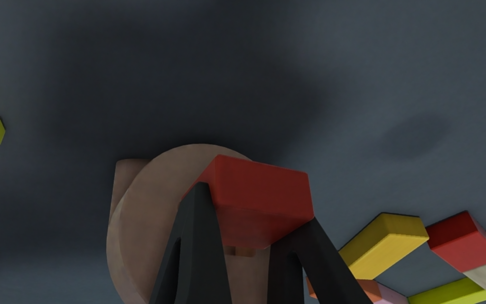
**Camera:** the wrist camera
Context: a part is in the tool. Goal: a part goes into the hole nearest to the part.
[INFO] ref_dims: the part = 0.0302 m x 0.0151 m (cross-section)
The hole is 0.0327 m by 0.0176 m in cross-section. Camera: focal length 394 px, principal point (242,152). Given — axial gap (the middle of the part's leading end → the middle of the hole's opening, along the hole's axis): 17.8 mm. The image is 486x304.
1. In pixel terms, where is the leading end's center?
(223,224)

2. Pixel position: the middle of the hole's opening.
(217,229)

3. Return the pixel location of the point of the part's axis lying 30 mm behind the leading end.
(267,185)

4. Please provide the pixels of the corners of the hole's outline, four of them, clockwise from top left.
(178,200), (255,213), (255,257), (173,248)

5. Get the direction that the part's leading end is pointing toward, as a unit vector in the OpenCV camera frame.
[-0.45, 0.49, 0.75]

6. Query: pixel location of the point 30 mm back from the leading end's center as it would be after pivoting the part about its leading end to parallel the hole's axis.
(268,195)

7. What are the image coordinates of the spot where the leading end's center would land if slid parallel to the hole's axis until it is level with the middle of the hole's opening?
(203,237)

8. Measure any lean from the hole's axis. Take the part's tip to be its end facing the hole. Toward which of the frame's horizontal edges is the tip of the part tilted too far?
Toward the bottom edge

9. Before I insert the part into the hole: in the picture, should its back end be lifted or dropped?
Dropped

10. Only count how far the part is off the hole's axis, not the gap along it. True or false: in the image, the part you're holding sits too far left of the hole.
True

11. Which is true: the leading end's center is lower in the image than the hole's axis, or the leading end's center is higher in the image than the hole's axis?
Lower

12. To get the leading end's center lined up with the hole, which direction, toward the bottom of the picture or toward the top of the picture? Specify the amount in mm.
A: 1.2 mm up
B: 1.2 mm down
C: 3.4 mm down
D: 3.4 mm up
D

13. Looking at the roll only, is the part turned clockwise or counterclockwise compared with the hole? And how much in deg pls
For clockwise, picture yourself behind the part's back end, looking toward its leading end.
Counterclockwise, 1°

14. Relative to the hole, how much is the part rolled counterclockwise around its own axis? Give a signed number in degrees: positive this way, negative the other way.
1
